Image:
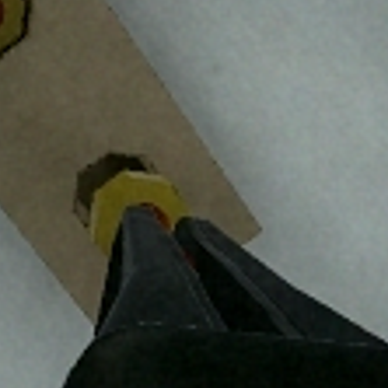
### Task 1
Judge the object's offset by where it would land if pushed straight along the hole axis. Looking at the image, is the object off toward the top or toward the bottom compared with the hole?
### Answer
It's off toward the top of the image.
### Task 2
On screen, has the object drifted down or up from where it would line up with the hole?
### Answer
Up
